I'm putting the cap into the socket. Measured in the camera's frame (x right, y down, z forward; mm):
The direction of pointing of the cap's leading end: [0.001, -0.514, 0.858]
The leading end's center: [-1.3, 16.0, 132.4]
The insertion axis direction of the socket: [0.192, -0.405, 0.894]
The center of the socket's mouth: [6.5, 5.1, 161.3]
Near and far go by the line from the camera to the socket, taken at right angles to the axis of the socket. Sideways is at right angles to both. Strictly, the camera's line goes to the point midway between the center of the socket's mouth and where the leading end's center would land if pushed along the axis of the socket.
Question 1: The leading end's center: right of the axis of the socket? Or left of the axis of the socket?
Left
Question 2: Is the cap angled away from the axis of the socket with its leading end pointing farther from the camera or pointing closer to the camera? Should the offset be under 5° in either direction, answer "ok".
ok
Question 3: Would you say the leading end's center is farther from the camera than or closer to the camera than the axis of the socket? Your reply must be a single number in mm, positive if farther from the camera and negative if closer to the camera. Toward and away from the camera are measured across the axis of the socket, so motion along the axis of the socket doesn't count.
-1.4
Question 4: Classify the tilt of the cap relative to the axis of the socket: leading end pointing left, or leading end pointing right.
Left
